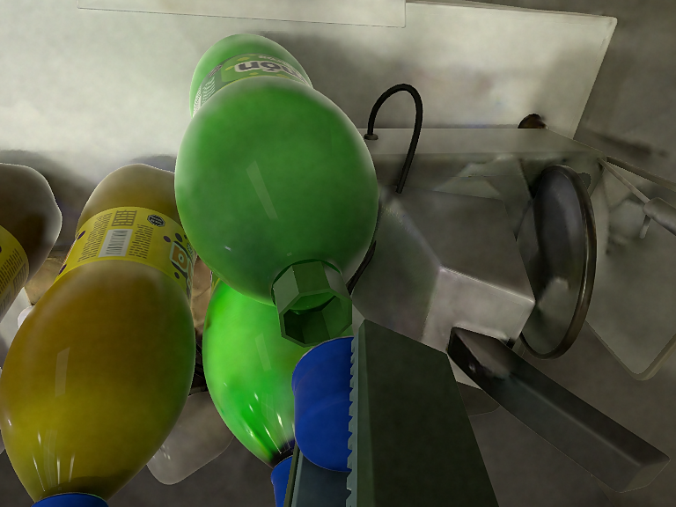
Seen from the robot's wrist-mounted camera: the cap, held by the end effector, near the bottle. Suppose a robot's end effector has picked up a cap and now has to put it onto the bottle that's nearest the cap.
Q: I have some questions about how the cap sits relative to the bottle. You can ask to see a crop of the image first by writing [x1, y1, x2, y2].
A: [270, 290, 460, 480]
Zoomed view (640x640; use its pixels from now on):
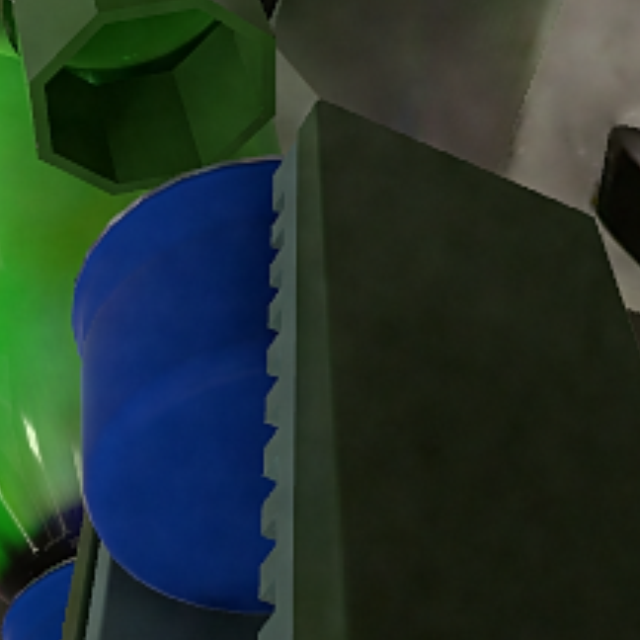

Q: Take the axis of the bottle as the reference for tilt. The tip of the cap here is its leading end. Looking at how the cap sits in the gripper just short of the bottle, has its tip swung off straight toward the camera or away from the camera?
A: Its tip has swung 6° away from the camera.

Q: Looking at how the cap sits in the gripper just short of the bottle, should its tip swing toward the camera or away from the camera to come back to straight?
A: Its tip should swing 6° toward the camera.

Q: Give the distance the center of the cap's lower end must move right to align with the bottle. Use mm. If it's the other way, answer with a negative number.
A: -3.7

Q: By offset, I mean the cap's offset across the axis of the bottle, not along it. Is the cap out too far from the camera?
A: Yes

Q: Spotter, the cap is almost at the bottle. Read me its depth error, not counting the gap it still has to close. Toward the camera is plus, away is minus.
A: -2.3 mm

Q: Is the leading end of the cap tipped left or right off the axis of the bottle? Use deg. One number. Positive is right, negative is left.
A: 8

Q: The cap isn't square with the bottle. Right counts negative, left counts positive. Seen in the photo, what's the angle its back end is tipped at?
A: 8°

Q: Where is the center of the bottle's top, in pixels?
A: (156, 99)

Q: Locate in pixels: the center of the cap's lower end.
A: (264, 302)

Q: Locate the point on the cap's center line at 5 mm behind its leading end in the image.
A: (271, 350)

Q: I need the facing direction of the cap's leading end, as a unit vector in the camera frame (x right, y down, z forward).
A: [-0.08, -0.50, 0.86]

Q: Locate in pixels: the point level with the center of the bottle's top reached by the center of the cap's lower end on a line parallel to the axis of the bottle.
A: (199, 104)

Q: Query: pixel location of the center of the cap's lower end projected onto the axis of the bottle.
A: (215, 300)

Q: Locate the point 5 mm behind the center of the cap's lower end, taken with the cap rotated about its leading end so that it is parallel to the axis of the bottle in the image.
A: (281, 352)
